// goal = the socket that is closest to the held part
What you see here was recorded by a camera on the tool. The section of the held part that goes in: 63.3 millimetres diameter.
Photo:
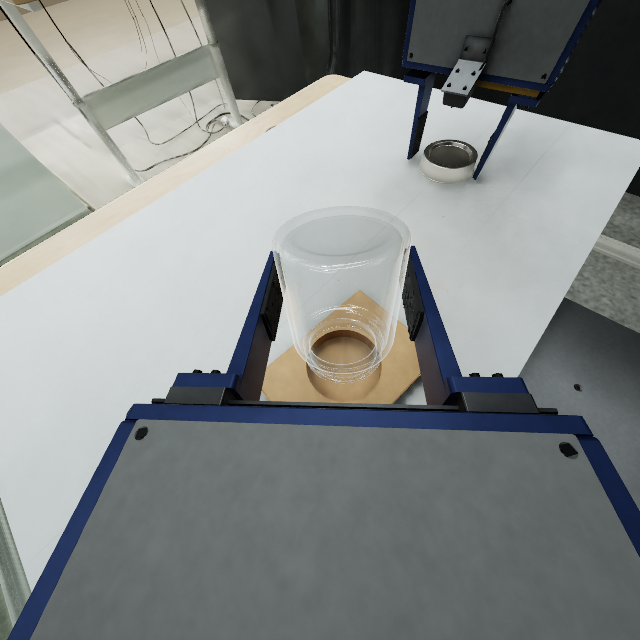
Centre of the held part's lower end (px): (342, 351)
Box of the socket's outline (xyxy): [306, 329, 381, 402]
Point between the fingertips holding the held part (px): (341, 266)
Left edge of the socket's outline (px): (306, 363)
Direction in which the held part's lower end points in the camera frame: [0.07, 0.73, 0.68]
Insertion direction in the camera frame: [0.08, 0.48, 0.87]
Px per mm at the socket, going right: 1.2
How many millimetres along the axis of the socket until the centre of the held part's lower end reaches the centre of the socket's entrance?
Hard to tell from this far: roughly 12 to 36 mm. A closer look would settle it.
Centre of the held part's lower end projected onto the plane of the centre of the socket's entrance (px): (343, 360)
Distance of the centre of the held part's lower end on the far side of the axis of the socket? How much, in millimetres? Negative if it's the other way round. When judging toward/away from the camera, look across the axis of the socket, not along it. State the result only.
+3
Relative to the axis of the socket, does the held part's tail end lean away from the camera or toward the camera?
Away
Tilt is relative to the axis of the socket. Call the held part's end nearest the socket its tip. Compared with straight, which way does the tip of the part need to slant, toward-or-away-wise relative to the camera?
Away from the camera
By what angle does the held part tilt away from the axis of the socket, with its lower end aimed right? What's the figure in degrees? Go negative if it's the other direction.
0
